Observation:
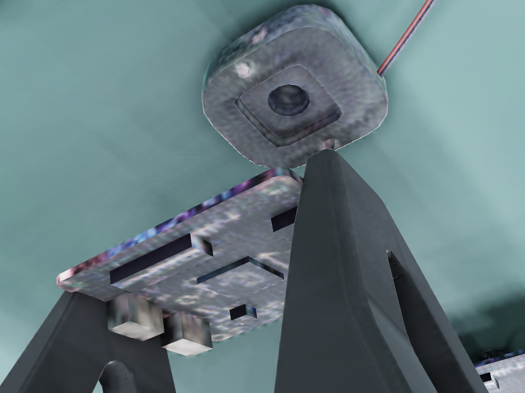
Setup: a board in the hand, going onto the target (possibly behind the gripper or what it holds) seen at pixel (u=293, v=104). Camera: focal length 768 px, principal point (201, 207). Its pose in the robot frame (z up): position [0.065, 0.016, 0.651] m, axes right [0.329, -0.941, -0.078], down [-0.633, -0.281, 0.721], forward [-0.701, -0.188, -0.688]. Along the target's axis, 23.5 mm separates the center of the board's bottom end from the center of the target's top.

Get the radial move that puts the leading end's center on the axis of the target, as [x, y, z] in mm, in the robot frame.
[12.3, -2.8, 0.0]
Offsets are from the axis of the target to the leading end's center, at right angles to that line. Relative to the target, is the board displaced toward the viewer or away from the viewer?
Away from the viewer
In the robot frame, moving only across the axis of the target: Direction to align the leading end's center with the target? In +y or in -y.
-y
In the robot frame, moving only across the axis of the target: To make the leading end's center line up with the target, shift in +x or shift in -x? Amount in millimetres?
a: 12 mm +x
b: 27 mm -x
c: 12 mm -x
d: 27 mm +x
a
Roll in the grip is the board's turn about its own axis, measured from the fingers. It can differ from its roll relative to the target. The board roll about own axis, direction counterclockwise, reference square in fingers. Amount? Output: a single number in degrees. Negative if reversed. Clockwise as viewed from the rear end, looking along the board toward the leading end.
1
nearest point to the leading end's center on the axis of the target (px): (294, 215)
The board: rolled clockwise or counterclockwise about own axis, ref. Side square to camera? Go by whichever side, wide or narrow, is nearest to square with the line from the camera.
counterclockwise
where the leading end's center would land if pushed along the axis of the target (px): (247, 153)
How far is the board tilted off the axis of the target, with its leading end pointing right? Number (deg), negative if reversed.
-11
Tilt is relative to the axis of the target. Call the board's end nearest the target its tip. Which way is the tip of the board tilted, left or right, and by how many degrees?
Left, 11 degrees
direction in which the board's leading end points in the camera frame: [-0.12, -0.86, 0.50]
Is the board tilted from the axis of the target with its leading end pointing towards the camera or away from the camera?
towards
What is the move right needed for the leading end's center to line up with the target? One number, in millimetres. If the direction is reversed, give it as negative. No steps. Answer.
7
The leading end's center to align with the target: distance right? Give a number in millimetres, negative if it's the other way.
7
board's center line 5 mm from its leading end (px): (246, 294)
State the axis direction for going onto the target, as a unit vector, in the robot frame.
[0.00, 0.00, -1.00]
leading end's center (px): (241, 263)
